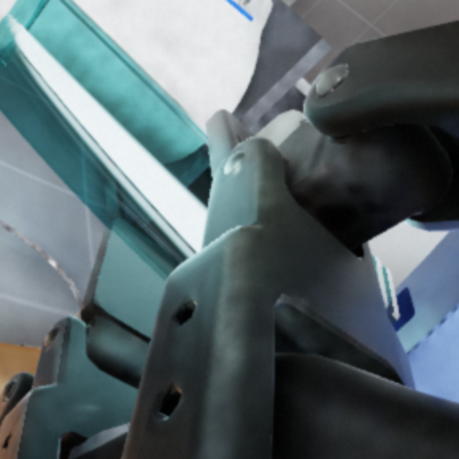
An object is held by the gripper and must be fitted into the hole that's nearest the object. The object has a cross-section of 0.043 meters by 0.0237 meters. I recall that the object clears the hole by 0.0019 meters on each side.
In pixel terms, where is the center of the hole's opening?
(351, 353)
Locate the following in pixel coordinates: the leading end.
(332, 333)
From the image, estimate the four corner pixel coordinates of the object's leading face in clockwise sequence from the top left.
(282, 343), (389, 268), (400, 318), (271, 394)
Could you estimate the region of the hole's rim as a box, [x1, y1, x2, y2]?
[284, 285, 415, 421]
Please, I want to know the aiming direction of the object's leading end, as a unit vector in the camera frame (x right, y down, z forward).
[0.71, 0.70, -0.05]
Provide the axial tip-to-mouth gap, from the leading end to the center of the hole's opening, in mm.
9 mm
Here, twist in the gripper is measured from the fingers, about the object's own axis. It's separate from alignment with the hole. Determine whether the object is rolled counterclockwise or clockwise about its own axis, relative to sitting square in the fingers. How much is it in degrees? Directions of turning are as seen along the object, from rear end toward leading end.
Clockwise, 8.6 degrees
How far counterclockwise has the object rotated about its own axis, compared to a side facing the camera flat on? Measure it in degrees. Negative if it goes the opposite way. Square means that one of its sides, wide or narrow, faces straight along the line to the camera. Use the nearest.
-28.3
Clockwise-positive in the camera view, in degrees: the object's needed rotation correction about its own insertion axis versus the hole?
-8.6°
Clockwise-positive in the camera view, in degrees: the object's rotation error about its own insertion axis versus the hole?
8.6°
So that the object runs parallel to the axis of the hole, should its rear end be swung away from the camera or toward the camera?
Away
